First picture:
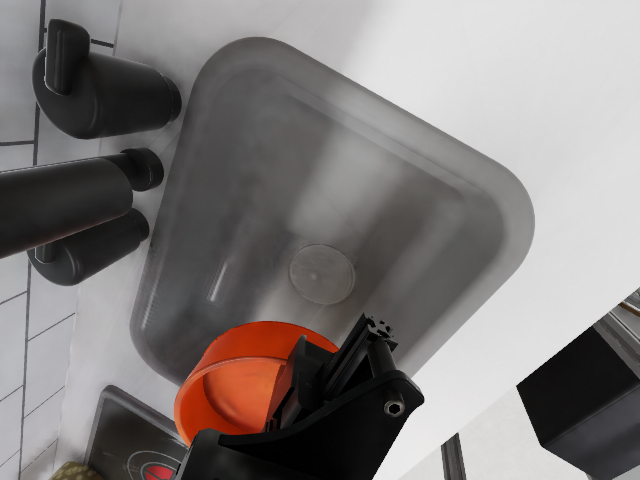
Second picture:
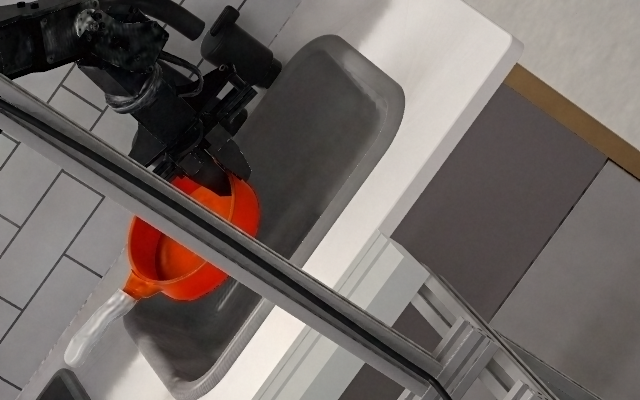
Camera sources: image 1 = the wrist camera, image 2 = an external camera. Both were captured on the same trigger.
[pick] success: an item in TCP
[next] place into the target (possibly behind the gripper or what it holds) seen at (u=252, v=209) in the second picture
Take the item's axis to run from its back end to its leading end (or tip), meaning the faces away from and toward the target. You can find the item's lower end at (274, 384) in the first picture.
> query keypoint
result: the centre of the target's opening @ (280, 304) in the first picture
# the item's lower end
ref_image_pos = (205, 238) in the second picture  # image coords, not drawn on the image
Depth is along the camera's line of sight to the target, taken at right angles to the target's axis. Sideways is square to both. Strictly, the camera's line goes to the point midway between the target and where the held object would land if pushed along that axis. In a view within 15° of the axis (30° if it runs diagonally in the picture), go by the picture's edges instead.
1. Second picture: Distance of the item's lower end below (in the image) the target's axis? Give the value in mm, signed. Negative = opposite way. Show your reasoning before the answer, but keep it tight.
Leading end at (205, 238), target at (252, 209)
Gap along the axis ≈ 25.4 mm
Pushed straight in, it lands at (235, 257)
Its miss has a component of 49.5 px down in the image
Scale that way ≈ 1.56 px/mm
Offset = 49.5 / 1.56 = 31.7 mm
Answer: +31.7

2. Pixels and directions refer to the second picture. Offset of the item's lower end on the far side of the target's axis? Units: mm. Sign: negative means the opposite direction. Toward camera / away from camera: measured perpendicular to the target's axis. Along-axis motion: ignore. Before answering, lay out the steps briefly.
The second picture: leading end at (205, 238), target at (252, 209)
The first picture: leading end at (274, 384), target at (280, 304)
Let g be the gap along the axis, d the offset away from the second picture's camera, and s the offset downward in the second picture
s ≈ 31.8 mm
In the second picture it looks 15.2 mm out along the axis: 0.89 g + 0.45 d = 15.2
In the first picture it looks 21.6 mm across the axis (right is positive): -0.98 d + 0.17 s = 21.6
Solving: g = 25.4 mm, d = -16.5 mm
Answer: -16.5

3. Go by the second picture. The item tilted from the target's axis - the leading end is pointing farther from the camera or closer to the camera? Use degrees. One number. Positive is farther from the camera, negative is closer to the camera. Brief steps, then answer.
If it were straight, the item would be seen about 64° from end-on
It's seen about 51° from end-on
Its back end leans 64 - 51 = 13° closer to the camera, so its leading end points farther from the camera
Answer: +13
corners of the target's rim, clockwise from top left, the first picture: (220, 36), (541, 218), (315, 462), (131, 352)
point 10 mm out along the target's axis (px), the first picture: (273, 313)
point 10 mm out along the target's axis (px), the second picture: (241, 201)
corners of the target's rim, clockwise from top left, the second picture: (311, 34), (398, 106), (189, 398), (119, 302)
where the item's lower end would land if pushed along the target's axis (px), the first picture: (289, 352)

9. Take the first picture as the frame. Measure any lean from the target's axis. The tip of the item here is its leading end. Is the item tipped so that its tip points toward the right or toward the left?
Its tip points toward the left.

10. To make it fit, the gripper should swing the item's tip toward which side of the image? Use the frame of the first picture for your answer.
Right
